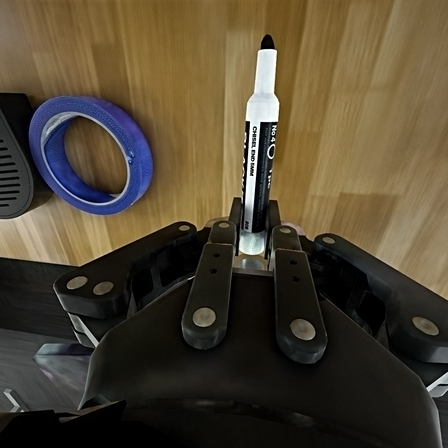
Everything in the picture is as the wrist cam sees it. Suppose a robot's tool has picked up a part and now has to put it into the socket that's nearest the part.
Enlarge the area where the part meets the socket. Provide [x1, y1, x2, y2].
[180, 150, 360, 330]
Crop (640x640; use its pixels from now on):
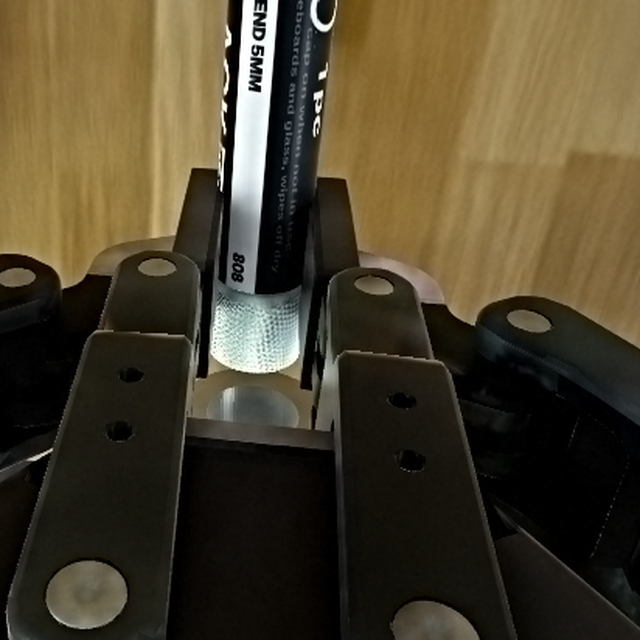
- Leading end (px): [253, 346]
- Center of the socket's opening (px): [252, 413]
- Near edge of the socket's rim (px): [250, 444]
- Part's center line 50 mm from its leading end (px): [273, 98]
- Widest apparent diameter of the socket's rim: 92 px
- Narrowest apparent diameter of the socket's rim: 58 px
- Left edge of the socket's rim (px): [206, 409]
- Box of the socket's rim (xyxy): [207, 385, 298, 444]
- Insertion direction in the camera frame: [0.01, 0.88, 0.48]
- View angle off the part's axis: 56°
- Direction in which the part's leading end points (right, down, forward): [-0.01, 0.88, 0.47]
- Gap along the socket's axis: 22 mm
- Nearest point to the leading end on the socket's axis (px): [257, 328]
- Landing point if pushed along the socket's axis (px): [248, 433]
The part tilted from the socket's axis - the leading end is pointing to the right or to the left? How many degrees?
Left, 1°
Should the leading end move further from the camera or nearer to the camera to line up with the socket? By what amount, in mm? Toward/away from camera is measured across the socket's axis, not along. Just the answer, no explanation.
Further, 7 mm
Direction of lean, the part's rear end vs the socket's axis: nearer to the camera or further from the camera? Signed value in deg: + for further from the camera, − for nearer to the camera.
0
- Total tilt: 1°
